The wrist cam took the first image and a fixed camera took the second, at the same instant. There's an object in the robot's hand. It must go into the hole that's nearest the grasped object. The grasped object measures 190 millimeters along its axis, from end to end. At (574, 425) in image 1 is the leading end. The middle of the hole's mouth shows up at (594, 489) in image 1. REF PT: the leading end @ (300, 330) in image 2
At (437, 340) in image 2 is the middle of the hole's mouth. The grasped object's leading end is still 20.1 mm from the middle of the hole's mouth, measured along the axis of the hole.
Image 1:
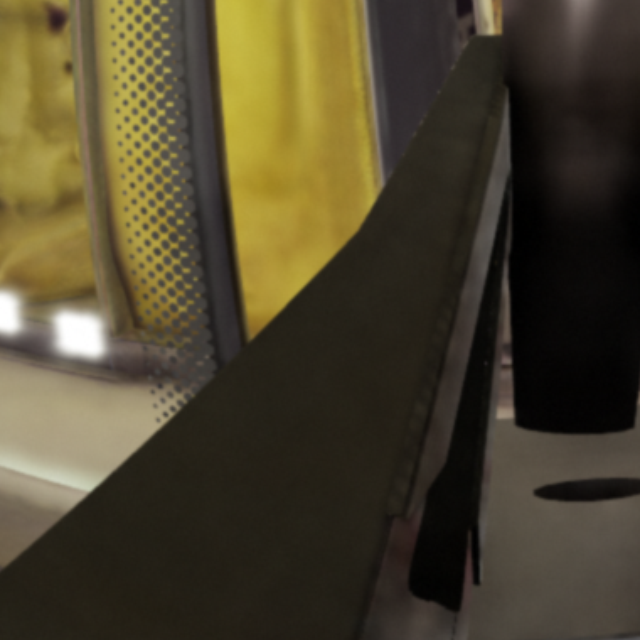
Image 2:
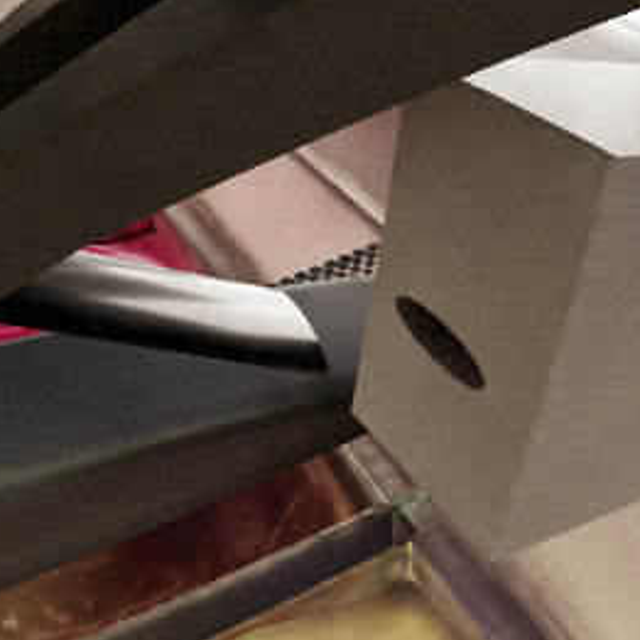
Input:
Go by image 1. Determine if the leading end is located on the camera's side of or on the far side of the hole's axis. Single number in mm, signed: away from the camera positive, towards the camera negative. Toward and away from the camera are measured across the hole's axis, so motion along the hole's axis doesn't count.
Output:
-5
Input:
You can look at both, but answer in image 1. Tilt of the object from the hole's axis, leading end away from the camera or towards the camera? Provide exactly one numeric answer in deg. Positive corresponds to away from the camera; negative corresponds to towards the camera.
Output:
18
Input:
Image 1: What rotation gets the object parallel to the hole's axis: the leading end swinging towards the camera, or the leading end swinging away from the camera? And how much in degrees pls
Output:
18 deg towards
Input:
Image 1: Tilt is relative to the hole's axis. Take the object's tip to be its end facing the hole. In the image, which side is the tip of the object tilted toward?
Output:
Left
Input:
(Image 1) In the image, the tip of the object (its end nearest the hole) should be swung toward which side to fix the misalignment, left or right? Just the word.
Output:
right
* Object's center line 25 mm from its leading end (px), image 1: (578, 327)
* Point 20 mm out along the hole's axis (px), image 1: (576, 403)
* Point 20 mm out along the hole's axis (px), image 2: (294, 371)
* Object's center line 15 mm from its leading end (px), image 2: (169, 306)
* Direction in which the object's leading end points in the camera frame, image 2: [0.89, 0.14, 0.43]
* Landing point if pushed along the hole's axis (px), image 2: (448, 302)
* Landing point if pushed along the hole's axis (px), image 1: (593, 513)
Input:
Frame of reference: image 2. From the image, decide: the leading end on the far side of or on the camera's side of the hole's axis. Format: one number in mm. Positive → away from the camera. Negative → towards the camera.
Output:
-4
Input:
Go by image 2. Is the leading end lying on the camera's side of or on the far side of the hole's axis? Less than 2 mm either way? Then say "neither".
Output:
Camera's side
